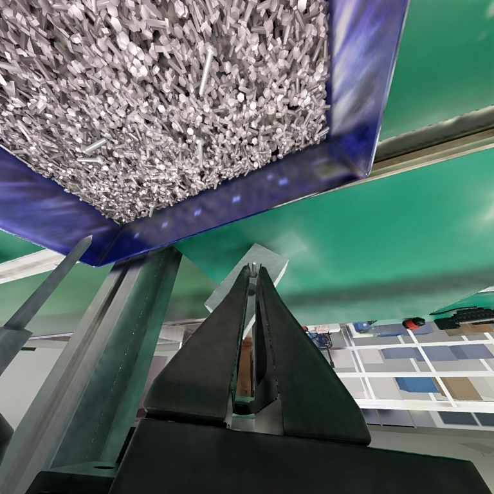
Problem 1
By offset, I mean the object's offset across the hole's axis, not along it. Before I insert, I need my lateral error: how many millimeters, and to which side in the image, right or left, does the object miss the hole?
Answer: 2.4 mm, right
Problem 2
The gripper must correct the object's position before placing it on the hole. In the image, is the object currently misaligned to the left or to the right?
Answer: To the right
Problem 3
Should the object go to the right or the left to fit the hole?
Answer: It should go to the left.
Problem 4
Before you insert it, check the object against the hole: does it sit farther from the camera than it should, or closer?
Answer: Farther
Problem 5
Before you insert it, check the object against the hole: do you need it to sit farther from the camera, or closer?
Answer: Closer
